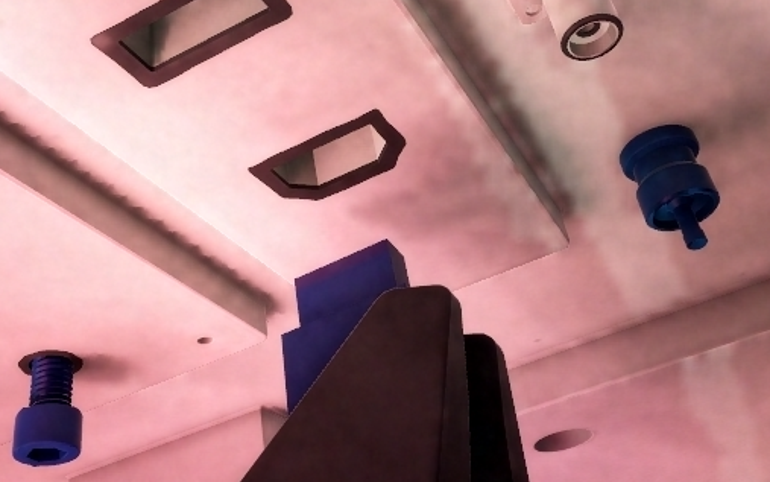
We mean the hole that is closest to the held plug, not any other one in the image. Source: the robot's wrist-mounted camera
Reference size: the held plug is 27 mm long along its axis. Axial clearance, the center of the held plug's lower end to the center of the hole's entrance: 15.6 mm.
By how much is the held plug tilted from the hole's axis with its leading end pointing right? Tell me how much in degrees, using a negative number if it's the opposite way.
1
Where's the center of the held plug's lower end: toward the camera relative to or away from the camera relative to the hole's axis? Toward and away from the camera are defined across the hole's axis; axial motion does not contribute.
away
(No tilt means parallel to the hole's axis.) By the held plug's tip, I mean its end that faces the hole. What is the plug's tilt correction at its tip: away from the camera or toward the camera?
The tip needs 5° toward the camera.
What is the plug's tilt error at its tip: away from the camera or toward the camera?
The tip is off by 5° away from the camera.
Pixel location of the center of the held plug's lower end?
[351, 270]
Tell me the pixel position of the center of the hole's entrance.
[333, 162]
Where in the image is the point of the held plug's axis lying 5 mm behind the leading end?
[355, 296]
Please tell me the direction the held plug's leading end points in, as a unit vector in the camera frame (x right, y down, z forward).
[-0.13, -0.75, 0.65]
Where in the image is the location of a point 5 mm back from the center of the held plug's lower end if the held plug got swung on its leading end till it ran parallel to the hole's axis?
[356, 298]
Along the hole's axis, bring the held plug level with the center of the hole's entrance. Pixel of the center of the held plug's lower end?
[338, 191]
